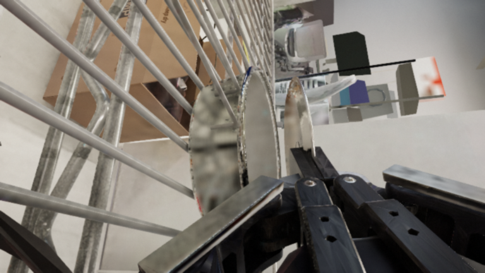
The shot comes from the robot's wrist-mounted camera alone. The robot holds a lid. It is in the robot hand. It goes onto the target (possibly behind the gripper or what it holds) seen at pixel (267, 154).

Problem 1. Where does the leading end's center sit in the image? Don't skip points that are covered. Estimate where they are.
(292, 155)
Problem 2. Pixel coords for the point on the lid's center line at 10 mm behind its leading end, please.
(308, 154)
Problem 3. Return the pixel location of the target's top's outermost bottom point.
(274, 244)
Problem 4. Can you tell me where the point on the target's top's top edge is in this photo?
(260, 68)
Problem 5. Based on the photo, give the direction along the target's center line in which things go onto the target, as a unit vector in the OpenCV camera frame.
[-0.96, 0.09, 0.26]
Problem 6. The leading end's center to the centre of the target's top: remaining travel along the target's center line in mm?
11.3 mm
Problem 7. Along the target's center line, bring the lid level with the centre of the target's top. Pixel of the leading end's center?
(275, 156)
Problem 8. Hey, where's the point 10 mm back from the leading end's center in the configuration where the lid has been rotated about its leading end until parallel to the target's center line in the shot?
(308, 154)
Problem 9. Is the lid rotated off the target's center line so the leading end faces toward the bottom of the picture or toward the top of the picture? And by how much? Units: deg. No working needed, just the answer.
up, 1 degree
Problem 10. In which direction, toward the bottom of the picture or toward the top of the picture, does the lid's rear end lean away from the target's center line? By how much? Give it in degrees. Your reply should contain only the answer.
down, 1 degree
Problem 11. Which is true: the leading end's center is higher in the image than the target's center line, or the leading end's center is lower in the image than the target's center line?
lower
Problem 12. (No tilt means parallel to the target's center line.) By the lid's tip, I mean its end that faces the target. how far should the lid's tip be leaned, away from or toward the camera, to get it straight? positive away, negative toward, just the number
+14°
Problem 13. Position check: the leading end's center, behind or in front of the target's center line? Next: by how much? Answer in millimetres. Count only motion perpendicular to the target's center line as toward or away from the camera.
Can't tell exactly from this view: probably between 21.0 mm behind and 34.0 mm behind. A closer look or another angle would help.
